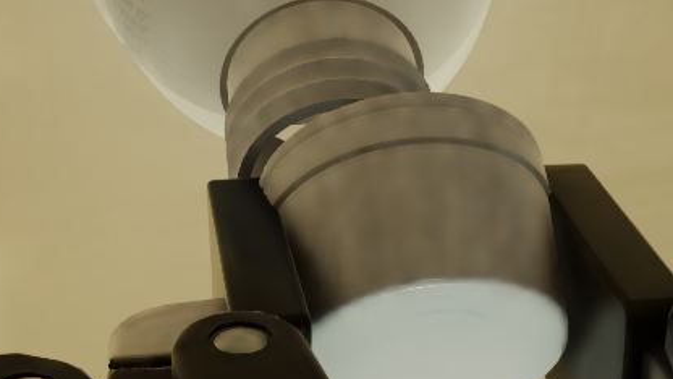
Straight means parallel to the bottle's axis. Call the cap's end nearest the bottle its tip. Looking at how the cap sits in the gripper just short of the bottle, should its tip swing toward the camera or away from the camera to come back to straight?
Its tip should swing 13.3° away from the camera.

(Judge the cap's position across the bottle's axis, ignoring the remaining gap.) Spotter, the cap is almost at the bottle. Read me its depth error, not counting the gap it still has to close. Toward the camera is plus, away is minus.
+3 mm

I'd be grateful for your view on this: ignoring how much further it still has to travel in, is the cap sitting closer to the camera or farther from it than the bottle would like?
closer

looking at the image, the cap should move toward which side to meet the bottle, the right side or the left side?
the left side

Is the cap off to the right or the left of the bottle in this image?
The right

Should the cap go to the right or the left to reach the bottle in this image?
The left
